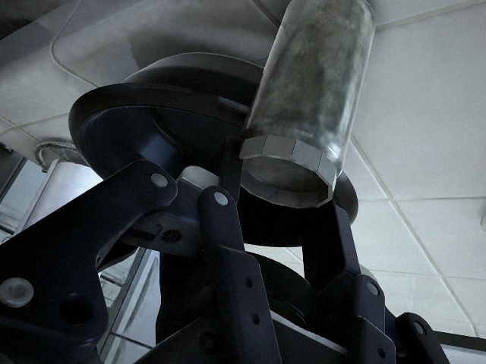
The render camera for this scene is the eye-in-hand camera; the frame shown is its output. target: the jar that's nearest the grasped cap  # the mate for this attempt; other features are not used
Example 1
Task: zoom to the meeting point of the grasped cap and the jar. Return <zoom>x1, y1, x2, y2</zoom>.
<zoom>120, 104, 380, 364</zoom>
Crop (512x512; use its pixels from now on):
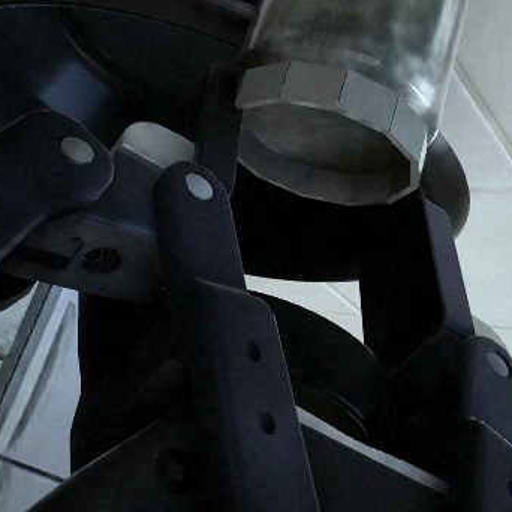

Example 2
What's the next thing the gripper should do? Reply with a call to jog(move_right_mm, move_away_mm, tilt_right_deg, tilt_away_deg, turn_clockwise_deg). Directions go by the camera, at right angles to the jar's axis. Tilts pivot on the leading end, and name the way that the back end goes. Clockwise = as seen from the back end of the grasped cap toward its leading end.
jog(-0.2, -3.0, 1, 12, 0)

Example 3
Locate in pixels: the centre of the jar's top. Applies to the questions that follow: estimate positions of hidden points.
(316, 156)

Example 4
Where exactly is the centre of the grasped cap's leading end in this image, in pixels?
(258, 357)

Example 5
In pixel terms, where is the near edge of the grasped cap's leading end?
(277, 295)

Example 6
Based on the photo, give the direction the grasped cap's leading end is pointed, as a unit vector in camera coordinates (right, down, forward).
[0.29, -0.74, 0.60]

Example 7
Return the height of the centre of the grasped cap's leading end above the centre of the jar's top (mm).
38.2

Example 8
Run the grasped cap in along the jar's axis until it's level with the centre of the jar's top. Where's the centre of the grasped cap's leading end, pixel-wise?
(315, 164)
